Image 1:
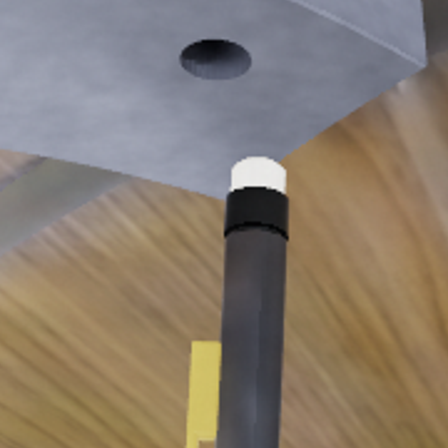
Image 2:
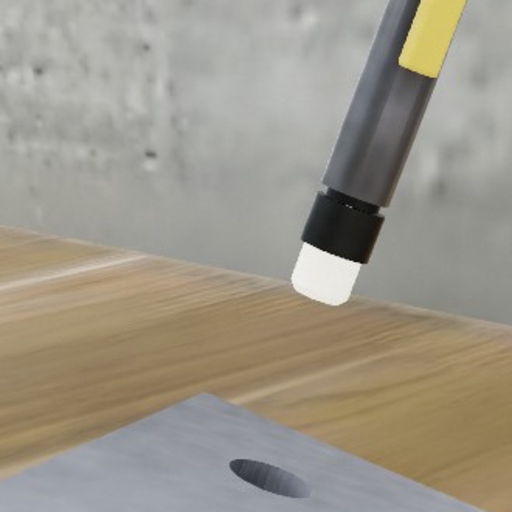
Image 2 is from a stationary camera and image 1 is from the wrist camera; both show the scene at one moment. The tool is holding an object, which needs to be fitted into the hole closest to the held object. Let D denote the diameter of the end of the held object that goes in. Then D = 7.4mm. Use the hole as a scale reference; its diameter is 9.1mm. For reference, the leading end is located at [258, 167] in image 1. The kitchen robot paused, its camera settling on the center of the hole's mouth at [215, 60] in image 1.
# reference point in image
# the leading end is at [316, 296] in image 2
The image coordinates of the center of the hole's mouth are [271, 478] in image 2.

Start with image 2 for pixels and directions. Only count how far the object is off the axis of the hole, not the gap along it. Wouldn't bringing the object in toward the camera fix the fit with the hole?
Yes

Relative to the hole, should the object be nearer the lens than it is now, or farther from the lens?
Nearer
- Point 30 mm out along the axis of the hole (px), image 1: [201, 247]
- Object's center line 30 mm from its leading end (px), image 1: [249, 395]
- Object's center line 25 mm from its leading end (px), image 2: [405, 60]
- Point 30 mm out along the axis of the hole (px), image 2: [373, 198]
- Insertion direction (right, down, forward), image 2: [-0.34, 0.91, 0.25]
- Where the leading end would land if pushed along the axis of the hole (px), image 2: [258, 457]
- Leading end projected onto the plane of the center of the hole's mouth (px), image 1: [263, 61]
